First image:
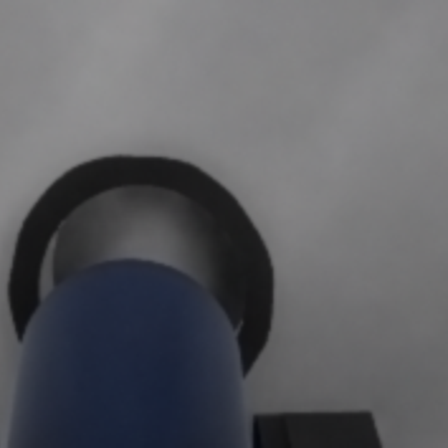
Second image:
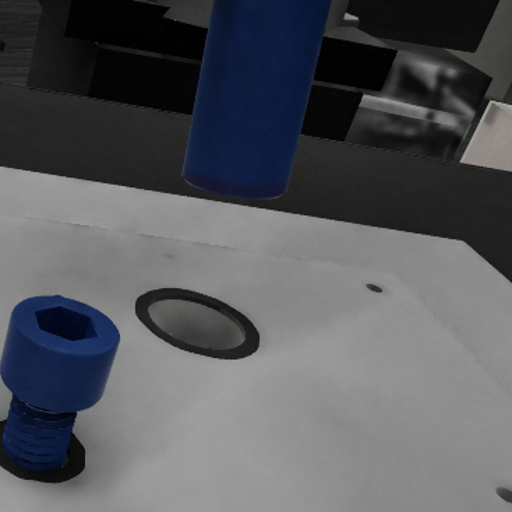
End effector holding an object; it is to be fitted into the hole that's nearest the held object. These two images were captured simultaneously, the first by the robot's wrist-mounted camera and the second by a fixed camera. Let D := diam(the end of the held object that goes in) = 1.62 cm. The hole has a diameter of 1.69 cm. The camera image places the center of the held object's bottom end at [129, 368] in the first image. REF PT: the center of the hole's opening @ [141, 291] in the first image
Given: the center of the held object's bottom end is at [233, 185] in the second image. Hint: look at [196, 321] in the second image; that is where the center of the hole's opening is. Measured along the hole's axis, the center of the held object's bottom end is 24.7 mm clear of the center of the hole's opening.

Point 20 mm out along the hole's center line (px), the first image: [111, 350]
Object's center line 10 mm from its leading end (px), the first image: [128, 419]
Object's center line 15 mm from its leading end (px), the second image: [253, 86]
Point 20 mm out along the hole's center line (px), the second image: [234, 215]
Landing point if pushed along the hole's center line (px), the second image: [186, 318]
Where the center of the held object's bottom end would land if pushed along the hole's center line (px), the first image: [164, 292]

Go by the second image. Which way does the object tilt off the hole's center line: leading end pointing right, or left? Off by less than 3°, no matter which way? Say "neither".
Right

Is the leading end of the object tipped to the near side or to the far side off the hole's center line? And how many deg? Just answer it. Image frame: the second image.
Near side, 4°

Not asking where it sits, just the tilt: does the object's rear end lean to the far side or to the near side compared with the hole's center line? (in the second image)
Far side
